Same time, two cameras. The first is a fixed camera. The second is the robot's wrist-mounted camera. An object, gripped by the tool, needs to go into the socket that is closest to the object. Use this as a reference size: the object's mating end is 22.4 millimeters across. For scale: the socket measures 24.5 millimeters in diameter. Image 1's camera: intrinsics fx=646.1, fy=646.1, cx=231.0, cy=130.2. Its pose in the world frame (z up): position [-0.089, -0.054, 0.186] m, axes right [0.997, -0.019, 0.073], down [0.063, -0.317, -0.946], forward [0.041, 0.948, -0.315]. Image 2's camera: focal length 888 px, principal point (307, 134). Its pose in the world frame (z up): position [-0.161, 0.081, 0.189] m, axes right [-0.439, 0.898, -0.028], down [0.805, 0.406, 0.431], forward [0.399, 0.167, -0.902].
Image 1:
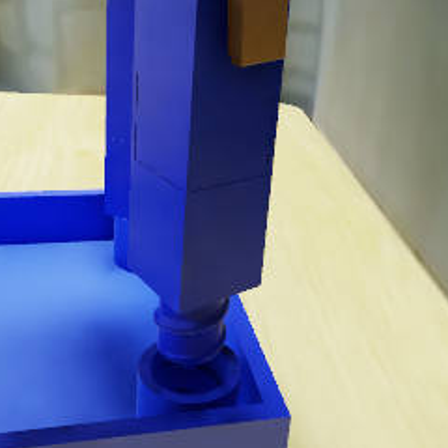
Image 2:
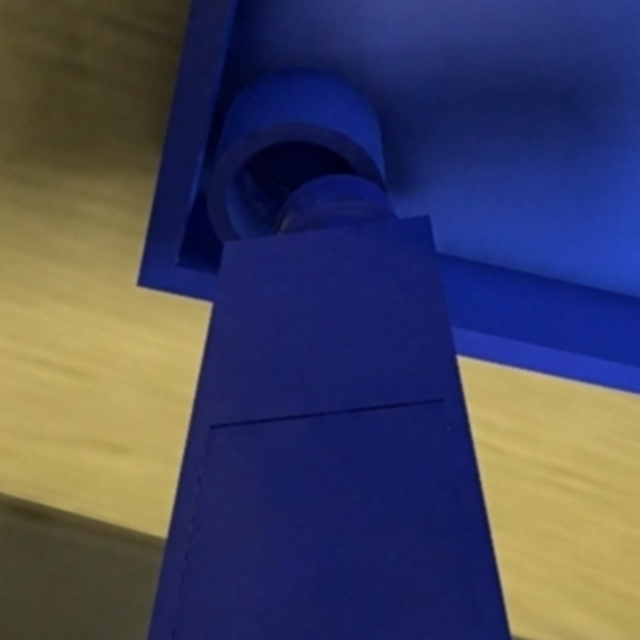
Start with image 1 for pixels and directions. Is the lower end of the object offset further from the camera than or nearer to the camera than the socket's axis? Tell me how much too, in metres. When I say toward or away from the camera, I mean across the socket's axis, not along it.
further, 0.0079 m

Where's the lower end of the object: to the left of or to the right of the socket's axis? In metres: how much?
left, 0.0008 m

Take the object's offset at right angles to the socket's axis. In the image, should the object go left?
No
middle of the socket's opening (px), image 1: (190, 366)
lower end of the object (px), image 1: (188, 345)
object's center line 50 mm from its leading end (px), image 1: (198, 201)
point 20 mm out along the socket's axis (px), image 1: (193, 310)
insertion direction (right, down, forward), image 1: [-0.07, 0.95, 0.32]
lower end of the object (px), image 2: (339, 222)
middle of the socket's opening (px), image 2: (296, 204)
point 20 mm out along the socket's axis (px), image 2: (291, 269)
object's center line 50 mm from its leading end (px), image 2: (343, 435)
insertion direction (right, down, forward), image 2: [0.03, -0.43, 0.90]
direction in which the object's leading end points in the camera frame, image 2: [0.02, -0.44, 0.90]
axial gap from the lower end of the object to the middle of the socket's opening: 0.0015 m
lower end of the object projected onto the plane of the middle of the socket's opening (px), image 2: (339, 218)
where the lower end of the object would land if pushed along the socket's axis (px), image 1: (188, 349)
